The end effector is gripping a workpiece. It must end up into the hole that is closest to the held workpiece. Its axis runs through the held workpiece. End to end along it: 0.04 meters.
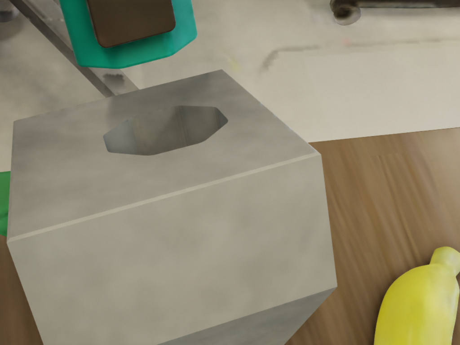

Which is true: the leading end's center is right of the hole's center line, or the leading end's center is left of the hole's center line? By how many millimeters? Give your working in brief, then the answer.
Leading end at (135, 44), hole at (164, 128)
Gap along the axis ≈ 28.7 mm
Pushed straight in, it lands at (155, 130)
Its miss has a component of 9.7 px left
Scale that way ≈ 3.08 px/mm
Offset = 9.7 / 3.08 = 3.1 mm
Answer: Left, 3.1 mm
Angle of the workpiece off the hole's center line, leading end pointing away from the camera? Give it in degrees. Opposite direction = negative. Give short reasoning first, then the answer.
Leading end at (135, 44)
10 mm back along its center line: (127, 13)
If it were straight, that would be at (127, 12)
The difference has a component of 0.5 px toward the camera
At about 0.59 px/mm, that's 0.5 / 0.59 = 0.8 mm
Its back end leans asin(0.8 / 10) = 5° that way, so its leading end points away from the camera
Answer: +5
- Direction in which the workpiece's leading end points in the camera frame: [0.16, 0.85, 0.50]
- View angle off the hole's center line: 70 degrees
